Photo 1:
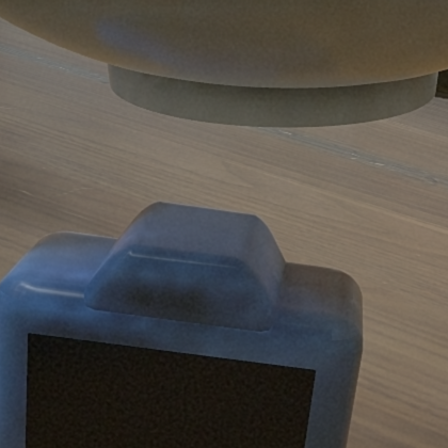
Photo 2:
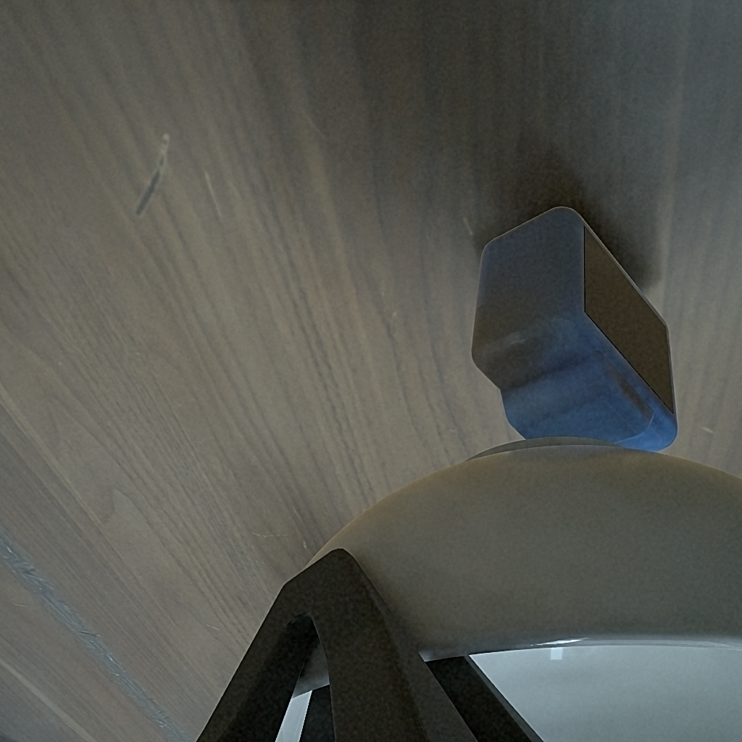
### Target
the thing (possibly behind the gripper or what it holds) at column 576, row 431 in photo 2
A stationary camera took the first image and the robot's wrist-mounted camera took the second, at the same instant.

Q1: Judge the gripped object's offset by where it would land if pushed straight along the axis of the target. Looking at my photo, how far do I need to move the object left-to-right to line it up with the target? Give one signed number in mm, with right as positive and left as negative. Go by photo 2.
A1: +7 mm
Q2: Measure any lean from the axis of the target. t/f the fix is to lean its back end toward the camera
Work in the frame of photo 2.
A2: true
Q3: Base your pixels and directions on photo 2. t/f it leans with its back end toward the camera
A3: false
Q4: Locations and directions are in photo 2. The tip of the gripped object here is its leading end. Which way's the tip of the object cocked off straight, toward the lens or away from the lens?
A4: Toward
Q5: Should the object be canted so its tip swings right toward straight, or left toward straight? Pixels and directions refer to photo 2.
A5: Right
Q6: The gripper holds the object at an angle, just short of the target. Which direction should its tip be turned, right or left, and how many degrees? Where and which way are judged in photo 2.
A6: Right, 7 degrees
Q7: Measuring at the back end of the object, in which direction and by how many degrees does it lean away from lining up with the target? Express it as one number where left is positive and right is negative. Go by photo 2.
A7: -7°
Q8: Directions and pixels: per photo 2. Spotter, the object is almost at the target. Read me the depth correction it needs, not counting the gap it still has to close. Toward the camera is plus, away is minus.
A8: -9 mm
